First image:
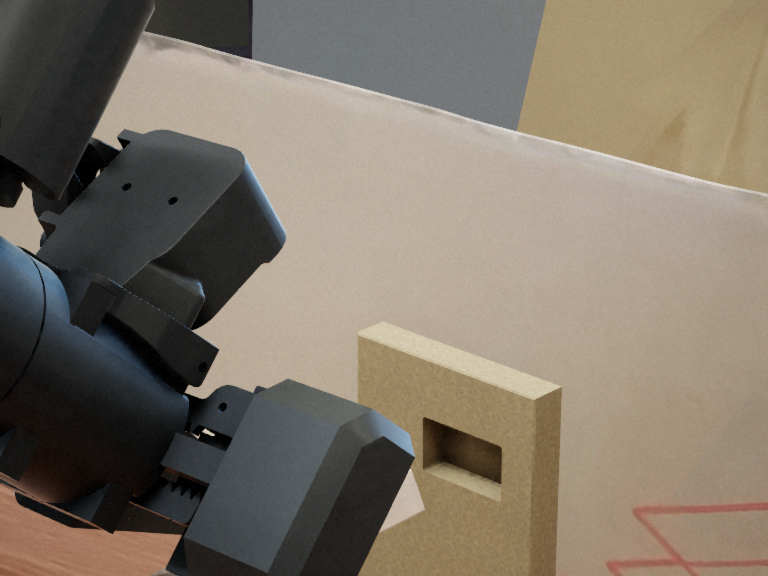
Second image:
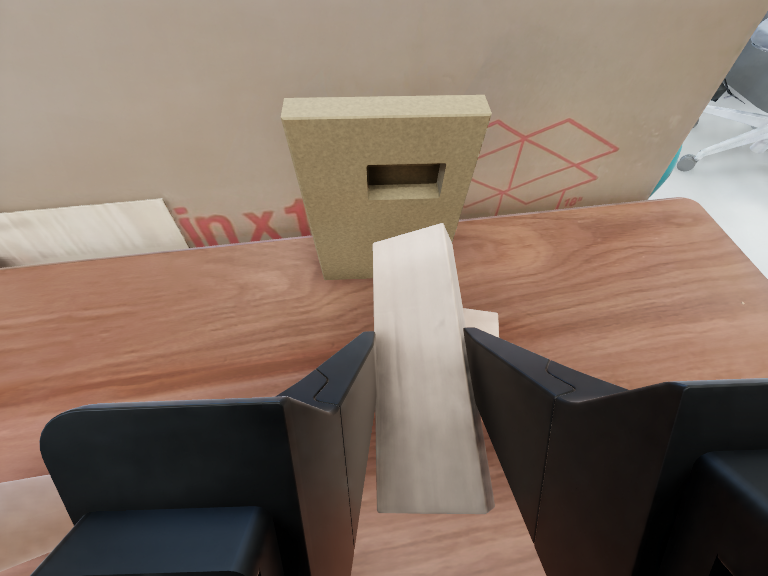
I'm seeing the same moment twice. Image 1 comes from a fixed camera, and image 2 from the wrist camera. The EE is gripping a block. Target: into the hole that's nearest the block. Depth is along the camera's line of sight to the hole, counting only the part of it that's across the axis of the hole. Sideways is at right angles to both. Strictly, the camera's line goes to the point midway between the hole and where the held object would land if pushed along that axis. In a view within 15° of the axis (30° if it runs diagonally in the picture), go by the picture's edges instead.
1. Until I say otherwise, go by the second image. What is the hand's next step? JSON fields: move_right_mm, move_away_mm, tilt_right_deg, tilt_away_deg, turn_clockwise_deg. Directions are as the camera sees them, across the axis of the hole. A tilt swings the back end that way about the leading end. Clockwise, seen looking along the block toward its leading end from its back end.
{"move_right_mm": 0.2, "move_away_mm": 0.1, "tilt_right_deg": 2, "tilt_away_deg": -1, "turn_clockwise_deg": 24}

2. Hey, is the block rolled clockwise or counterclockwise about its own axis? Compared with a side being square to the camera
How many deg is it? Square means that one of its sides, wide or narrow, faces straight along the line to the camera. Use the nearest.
16° counterclockwise
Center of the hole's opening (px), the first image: (461, 459)
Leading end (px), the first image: (390, 492)
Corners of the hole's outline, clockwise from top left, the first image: (422, 416), (502, 447), (500, 502), (422, 470)
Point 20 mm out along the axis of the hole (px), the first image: (421, 478)
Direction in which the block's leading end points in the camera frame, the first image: [0.70, -0.29, 0.65]
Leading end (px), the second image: (412, 242)
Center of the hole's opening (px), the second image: (405, 182)
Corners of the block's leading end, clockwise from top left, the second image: (372, 242), (443, 221), (452, 242), (386, 260)
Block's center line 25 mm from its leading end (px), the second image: (417, 297)
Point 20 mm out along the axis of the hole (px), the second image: (409, 215)
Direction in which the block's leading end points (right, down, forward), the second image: [-0.03, -0.87, 0.49]
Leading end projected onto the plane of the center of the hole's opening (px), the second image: (404, 182)
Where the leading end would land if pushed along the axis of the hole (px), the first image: (461, 458)
